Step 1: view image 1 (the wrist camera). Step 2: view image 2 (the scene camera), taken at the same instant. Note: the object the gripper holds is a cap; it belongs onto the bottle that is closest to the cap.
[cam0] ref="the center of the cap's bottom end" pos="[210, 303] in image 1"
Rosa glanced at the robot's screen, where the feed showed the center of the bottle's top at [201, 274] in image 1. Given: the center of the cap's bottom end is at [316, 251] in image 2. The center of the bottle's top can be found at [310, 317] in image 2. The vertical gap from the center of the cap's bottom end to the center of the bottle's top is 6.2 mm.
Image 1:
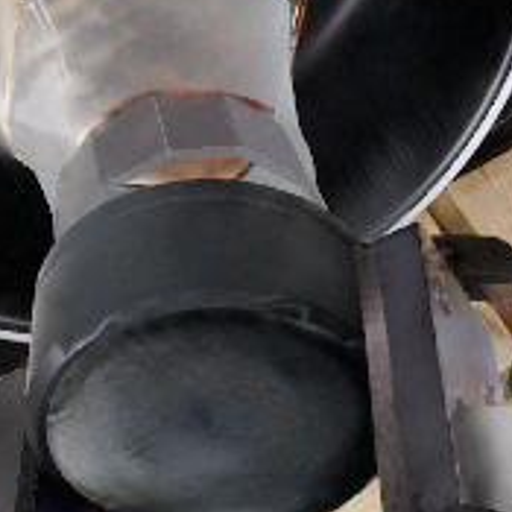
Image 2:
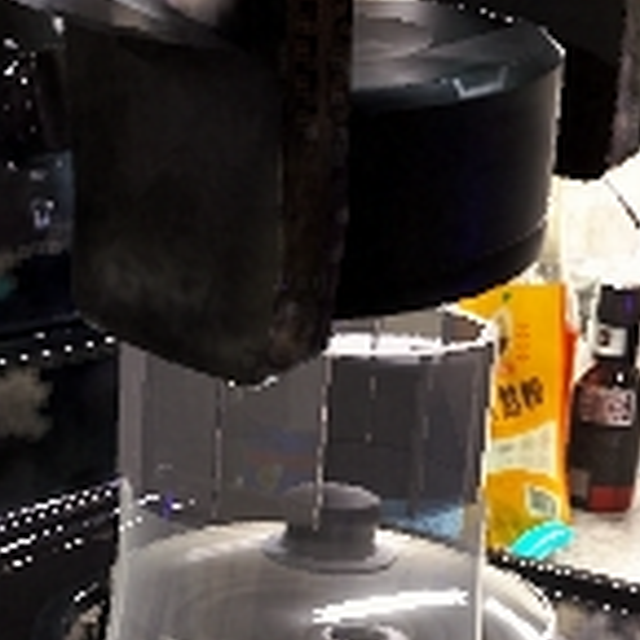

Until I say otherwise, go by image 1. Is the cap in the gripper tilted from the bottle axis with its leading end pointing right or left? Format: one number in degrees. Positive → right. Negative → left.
9
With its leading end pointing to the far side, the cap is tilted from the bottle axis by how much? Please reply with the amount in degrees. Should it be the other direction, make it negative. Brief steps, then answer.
Leading end at [210, 303]
10 mm back along its center line: [211, 367]
If it were straight, that would be at [223, 352]
The difference has a component of 12.7 px to the far side
At about 7.6 px/mm, that's 12.7 / 7.6 = 1.7 mm
Its rear end leans asin(1.7 / 10) = 10° that way, so its leading end points to the near side
Answer: -10
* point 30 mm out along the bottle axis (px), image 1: [243, 430]
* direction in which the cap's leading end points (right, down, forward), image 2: [0.05, 0.88, 0.46]
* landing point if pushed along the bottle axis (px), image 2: [312, 318]
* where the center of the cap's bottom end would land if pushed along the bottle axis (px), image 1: [202, 275]
